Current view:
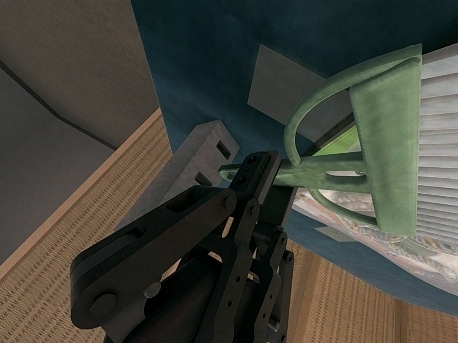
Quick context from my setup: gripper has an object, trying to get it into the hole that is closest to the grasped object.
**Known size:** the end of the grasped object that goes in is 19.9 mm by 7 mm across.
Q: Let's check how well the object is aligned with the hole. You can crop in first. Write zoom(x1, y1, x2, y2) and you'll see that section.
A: zoom(160, 130, 260, 230)
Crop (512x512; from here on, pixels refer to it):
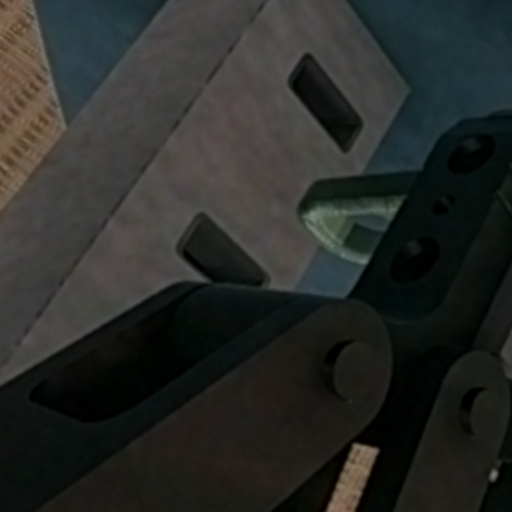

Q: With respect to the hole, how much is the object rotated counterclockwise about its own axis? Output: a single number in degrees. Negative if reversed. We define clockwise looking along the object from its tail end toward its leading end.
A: 0

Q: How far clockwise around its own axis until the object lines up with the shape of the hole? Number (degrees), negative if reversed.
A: 0

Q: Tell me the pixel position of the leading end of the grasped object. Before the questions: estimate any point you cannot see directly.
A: [314, 219]

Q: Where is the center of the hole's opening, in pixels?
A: [225, 265]

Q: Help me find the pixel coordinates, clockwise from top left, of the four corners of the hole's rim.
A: [203, 215], [267, 276], [246, 312], [179, 252]

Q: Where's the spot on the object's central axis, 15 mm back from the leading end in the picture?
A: [370, 221]

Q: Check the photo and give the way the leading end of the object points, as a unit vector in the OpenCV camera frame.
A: [-0.70, -0.01, 0.71]

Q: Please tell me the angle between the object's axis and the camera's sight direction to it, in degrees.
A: 42 degrees

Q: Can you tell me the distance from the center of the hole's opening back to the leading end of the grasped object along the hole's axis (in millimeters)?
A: 27 mm

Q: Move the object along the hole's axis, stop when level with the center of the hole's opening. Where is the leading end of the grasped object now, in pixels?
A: [226, 215]
